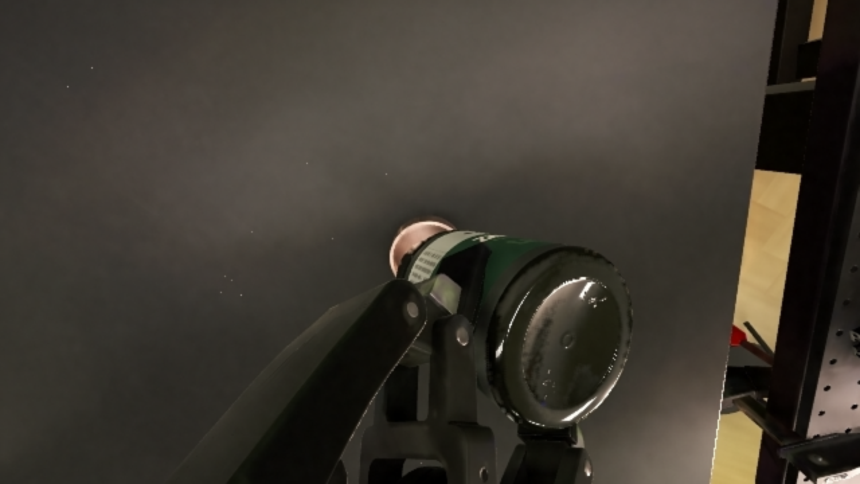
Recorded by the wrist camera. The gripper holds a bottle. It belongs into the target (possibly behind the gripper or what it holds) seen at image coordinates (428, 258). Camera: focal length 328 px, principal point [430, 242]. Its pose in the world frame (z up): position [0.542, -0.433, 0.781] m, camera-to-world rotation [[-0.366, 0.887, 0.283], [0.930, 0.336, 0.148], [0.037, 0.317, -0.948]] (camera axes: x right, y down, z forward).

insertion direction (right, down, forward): [-0.04, -0.32, 0.95]
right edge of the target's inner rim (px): [463, 255]
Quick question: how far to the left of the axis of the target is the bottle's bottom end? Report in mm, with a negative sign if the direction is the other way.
-1.0
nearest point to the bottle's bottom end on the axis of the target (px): [429, 269]
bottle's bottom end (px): [431, 276]
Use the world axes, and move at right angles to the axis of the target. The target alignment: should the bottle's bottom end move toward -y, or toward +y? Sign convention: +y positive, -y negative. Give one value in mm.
-3.0
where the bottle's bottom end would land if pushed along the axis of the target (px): [430, 264]
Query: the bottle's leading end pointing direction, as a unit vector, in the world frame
[0.32, -0.29, -0.90]
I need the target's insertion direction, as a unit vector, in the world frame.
[0.00, 0.00, -1.00]
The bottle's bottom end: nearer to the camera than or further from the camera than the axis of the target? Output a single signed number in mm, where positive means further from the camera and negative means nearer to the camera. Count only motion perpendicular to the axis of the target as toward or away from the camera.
4.8
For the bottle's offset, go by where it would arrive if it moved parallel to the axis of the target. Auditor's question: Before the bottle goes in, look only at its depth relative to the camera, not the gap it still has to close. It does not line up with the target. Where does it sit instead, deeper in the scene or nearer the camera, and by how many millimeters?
Deeper in the scene, 4.8 mm
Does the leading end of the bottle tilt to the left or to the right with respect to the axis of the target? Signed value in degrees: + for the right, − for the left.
-23
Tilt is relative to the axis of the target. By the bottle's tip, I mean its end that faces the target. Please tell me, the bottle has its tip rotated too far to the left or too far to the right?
Too far to the left.
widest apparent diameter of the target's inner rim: 71 px
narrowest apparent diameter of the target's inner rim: 65 px
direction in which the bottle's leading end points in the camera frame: [-0.42, -0.10, 0.90]
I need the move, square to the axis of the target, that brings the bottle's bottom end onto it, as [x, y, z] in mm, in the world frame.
[-3.8, -3.0, 0.0]
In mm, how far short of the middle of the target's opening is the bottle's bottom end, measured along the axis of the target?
Hard to tell from this far: about 1 to 25 mm. A closer look would help.
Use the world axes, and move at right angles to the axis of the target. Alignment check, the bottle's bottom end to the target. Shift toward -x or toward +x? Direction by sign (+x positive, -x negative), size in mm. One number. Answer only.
-3.8
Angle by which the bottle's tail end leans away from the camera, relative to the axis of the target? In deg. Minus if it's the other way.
-10
